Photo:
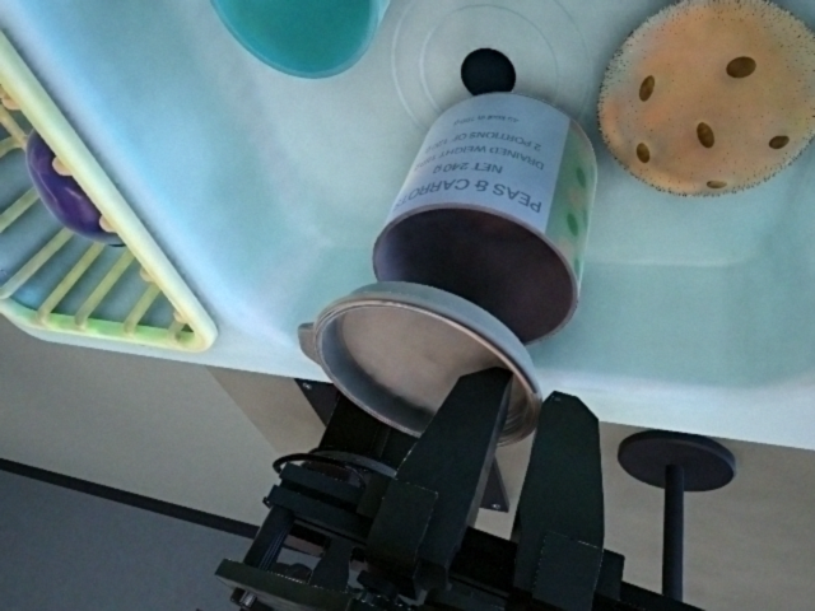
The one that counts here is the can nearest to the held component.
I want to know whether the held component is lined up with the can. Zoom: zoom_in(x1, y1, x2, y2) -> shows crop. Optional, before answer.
zoom_in(300, 70, 670, 440)
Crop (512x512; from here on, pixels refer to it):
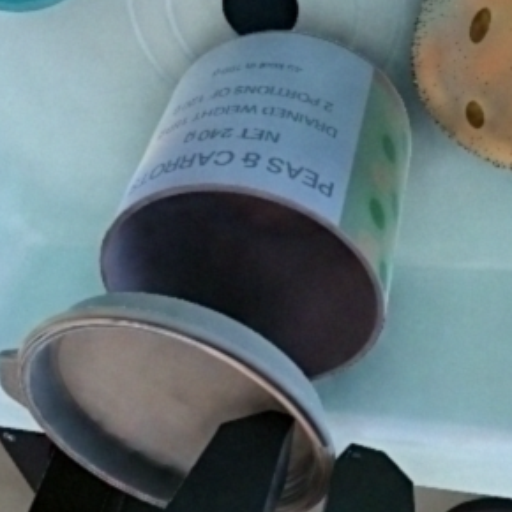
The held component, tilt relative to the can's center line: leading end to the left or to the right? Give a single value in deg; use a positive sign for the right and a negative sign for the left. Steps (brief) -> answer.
Leading end at [181, 395]
10 mm back along its center line: [164, 435]
If it were straight, that would be at [167, 437]
The difference has a component of 3.9 px to the left
At about 5.19 px/mm, that's 3.9 / 5.19 = 0.8 mm
Its back end leans asin(0.8 / 10) = 5° that way, so its leading end points to the right
Final answer: +5
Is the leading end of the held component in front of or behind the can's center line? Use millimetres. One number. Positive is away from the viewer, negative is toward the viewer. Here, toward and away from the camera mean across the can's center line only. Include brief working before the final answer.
Leading end at [181, 395], can at [235, 297]
Gap along the axis ≈ 26.9 mm
Pushed straight in, it lands at [214, 297]
Its miss has a component of 6.9 px away from the viewer
Scale that way ≈ 2.92 px/mm
Offset = 6.9 / 2.92 = 2.4 mm
Final answer: +2.4
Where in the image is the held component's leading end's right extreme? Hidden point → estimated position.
[320, 451]
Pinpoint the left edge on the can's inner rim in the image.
[106, 256]
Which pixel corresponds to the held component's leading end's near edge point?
[208, 306]
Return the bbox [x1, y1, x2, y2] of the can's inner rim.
[107, 191, 377, 380]
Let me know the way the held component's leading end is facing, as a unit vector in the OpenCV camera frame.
[0.36, -0.72, 0.59]
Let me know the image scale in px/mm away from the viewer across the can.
3.0
